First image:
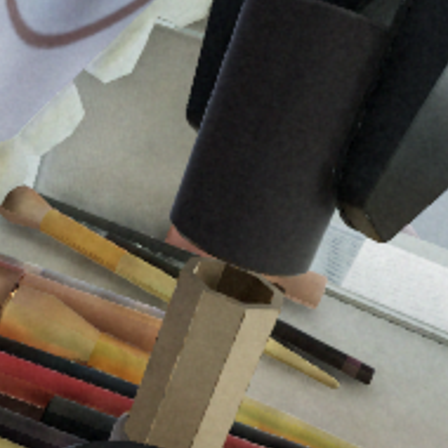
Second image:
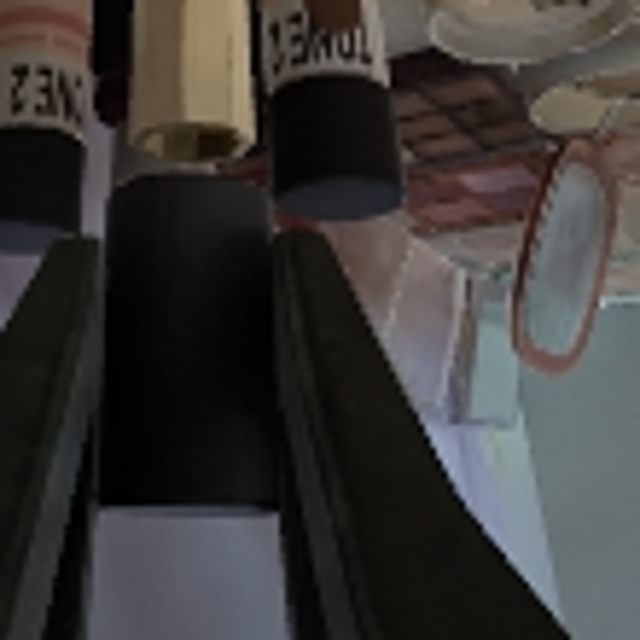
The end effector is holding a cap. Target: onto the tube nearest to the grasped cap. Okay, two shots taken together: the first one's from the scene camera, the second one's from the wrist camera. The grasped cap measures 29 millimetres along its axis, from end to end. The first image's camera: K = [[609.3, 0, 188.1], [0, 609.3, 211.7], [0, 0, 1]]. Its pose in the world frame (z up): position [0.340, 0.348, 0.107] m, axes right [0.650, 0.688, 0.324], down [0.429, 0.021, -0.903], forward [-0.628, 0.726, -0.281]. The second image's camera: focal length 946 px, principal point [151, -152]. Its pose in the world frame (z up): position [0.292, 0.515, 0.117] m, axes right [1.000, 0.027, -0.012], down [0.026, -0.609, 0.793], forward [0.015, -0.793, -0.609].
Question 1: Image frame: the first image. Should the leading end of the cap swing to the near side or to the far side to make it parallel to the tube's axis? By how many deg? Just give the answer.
1° to the far side
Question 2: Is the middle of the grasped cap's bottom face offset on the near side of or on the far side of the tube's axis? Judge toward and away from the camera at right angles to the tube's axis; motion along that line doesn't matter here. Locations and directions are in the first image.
Near side
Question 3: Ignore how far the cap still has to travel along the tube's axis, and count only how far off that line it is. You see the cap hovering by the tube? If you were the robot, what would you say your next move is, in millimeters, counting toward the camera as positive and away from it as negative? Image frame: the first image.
-1.3 mm
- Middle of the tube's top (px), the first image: [234, 282]
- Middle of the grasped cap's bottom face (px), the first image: [238, 243]
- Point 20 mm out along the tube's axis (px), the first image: [292, 136]
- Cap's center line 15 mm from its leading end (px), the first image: [282, 130]
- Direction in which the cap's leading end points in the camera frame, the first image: [-0.33, 0.91, 0.27]
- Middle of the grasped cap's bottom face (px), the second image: [188, 197]
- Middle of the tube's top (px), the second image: [192, 144]
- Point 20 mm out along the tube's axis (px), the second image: [195, 338]
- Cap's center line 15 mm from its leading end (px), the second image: [189, 345]
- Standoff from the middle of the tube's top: 5.4 mm
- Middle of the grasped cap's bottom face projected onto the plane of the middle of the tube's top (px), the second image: [187, 150]
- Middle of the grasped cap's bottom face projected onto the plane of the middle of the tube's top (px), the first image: [223, 281]
